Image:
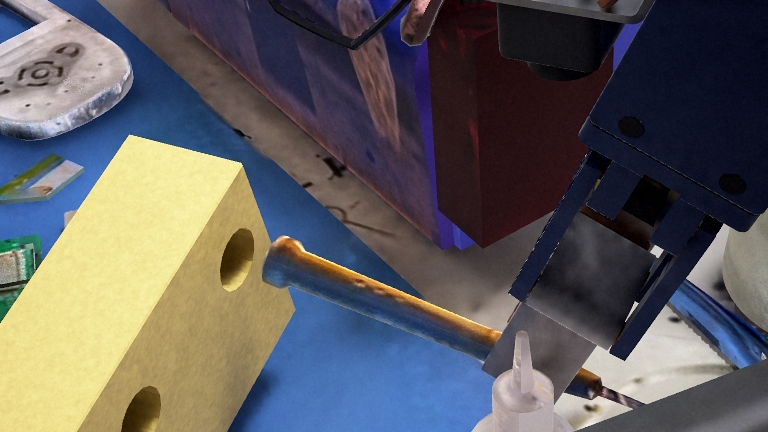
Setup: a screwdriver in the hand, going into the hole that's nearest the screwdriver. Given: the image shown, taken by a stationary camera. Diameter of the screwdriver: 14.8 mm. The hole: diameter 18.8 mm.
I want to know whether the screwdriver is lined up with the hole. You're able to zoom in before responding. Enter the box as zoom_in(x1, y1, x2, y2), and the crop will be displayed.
zoom_in(180, 120, 480, 420)
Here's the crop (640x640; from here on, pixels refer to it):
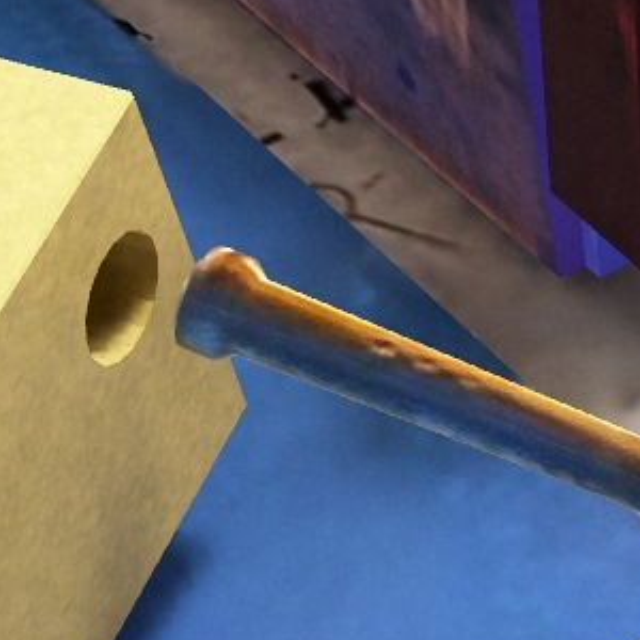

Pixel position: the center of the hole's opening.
[122, 297]

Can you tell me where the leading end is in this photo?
[192, 293]

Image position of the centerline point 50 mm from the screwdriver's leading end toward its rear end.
[529, 429]

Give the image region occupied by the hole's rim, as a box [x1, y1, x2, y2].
[85, 228, 158, 366]

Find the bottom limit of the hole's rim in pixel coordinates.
[103, 366]

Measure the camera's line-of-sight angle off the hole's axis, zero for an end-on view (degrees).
63°

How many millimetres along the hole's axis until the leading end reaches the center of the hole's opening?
7.7 mm

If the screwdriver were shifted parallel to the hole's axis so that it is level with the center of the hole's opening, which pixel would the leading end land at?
[143, 279]

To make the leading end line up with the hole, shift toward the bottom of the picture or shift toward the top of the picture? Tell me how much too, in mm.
down, 3.1 mm

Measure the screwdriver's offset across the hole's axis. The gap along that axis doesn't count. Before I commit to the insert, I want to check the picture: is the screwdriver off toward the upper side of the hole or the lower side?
It's off toward the upper side in the picture.

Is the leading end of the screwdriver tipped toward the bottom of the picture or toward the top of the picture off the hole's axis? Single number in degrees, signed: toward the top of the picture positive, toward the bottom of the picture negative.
6

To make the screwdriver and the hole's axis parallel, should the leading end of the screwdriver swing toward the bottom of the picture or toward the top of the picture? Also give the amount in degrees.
down, 6°

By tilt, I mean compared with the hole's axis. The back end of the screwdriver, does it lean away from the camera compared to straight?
Yes

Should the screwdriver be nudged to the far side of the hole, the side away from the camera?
No

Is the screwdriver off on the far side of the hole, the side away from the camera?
Yes
